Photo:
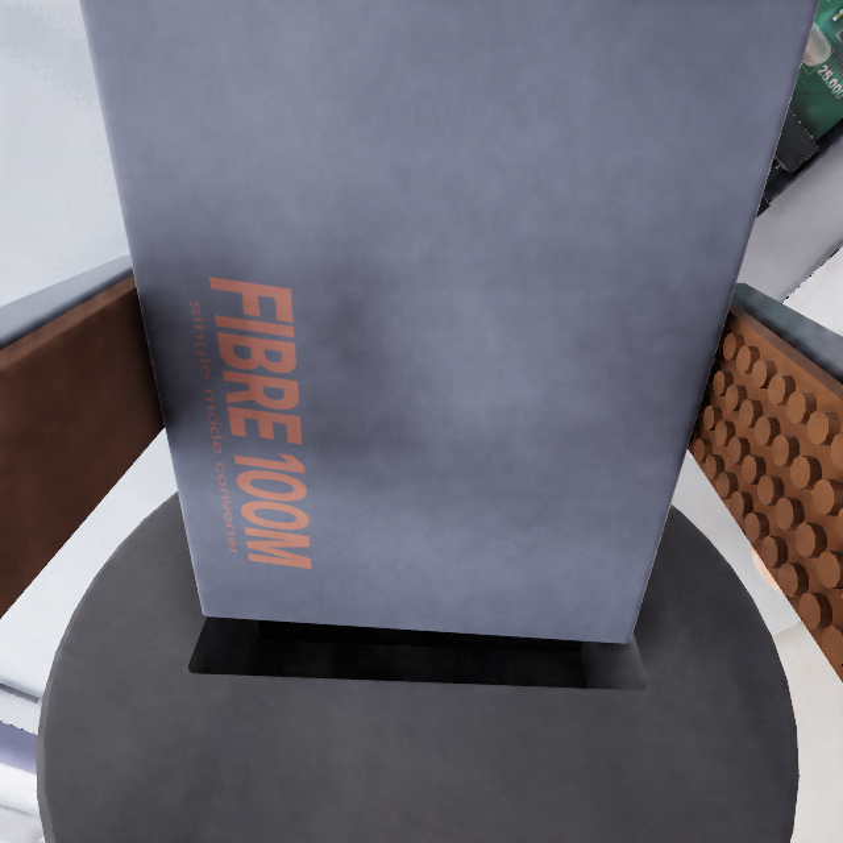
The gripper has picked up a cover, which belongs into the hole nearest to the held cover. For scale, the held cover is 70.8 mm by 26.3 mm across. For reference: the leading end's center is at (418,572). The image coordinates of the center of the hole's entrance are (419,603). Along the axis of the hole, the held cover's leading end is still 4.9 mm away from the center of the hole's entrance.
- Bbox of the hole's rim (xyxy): [185, 535, 650, 690]
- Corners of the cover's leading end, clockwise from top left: (247,515), (599,536), (632,644), (199,616)
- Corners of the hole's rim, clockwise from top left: (238,535), (608,547), (650,690), (185,673)
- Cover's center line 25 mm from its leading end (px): (423,457)
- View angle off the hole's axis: 38°
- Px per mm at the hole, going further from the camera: 4.5
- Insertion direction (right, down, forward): [-0.01, 0.82, 0.58]
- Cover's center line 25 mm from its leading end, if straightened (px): (420,466)
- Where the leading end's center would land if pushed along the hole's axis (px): (418,590)
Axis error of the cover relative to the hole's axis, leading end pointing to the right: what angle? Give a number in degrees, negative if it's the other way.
-1
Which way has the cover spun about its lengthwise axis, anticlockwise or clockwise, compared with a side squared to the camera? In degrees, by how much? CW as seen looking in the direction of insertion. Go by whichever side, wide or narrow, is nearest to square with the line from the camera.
Clockwise, 1°
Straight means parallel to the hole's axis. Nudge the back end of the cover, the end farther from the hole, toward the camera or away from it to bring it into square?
Toward the camera
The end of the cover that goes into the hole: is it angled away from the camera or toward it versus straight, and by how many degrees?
Toward the camera, 5°
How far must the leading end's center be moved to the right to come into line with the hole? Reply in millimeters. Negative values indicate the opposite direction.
0.3
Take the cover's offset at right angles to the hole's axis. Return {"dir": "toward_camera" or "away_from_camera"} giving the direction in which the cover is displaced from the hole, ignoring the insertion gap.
{"dir": "away_from_camera"}
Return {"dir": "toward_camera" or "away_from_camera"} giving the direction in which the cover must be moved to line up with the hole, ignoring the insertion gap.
{"dir": "toward_camera"}
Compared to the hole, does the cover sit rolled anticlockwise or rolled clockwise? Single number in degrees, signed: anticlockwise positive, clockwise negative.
-1
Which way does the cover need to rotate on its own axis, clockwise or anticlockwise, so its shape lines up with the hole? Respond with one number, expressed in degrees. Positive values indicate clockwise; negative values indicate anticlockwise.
-1
